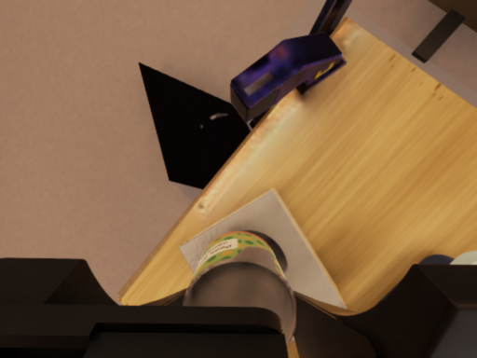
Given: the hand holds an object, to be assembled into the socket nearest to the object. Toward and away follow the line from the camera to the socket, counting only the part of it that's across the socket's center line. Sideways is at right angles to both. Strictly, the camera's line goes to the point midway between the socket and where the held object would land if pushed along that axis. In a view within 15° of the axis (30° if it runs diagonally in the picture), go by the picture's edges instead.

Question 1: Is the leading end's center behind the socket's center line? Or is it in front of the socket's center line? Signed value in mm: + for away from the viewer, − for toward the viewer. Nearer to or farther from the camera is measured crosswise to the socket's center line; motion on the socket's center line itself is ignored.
-1.9

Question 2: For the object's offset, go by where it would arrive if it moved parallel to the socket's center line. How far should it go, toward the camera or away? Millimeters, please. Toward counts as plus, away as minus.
-1.9 mm

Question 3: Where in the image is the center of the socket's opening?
[249, 268]

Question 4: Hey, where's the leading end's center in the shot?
[238, 269]

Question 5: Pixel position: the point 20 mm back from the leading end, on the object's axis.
[238, 282]

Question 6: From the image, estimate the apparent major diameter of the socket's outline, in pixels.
78

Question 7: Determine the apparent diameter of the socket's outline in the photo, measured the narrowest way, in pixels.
73

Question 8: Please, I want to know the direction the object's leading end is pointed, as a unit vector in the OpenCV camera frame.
[-0.01, -0.07, 1.00]

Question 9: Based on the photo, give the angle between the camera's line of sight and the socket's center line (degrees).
23

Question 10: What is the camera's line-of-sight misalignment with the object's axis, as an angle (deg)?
25

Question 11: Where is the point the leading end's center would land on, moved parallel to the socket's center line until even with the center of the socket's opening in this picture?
[241, 262]
